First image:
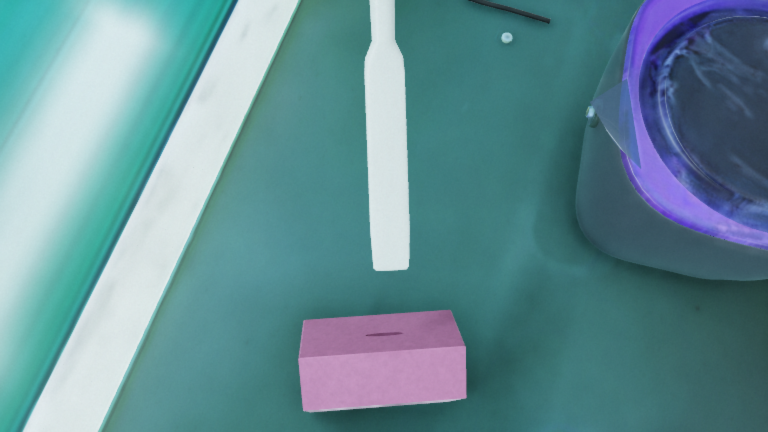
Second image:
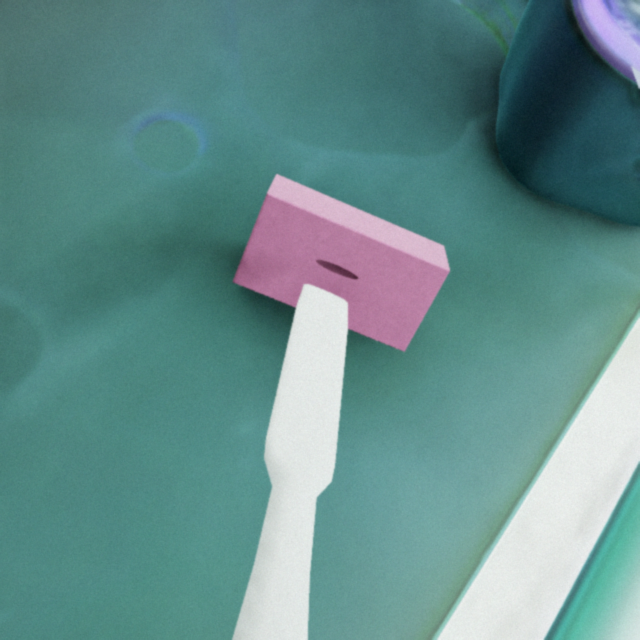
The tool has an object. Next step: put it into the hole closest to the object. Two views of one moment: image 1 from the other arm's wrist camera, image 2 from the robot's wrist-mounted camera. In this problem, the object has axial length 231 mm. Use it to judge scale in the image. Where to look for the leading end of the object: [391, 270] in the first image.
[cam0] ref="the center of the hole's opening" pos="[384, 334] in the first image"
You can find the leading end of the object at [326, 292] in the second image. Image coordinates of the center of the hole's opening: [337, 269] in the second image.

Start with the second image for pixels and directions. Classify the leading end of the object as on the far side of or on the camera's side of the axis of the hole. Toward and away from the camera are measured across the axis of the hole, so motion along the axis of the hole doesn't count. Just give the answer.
Camera's side
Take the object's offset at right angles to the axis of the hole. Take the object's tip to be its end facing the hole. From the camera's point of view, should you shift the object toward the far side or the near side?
The far side
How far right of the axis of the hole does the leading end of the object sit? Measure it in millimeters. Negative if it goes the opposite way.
-2.9
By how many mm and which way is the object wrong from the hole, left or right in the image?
2.9 mm left
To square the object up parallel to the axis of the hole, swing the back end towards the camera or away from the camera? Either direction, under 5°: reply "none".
none
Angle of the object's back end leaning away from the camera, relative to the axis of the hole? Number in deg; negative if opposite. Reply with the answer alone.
-1
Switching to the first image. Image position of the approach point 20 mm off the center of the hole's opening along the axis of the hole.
[382, 296]
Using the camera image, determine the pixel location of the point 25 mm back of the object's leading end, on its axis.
[389, 219]
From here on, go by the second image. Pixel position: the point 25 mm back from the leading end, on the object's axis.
[321, 324]
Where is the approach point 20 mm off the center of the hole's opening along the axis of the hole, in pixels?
[334, 290]
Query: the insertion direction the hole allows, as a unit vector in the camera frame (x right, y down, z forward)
[0.07, -0.46, 0.88]
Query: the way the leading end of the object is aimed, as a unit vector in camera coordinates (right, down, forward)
[0.07, -0.44, 0.89]
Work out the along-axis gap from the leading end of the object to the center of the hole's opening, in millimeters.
35.2
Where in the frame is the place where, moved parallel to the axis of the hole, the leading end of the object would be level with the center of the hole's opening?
[332, 254]
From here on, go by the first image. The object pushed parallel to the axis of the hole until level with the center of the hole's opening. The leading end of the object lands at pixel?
[394, 338]
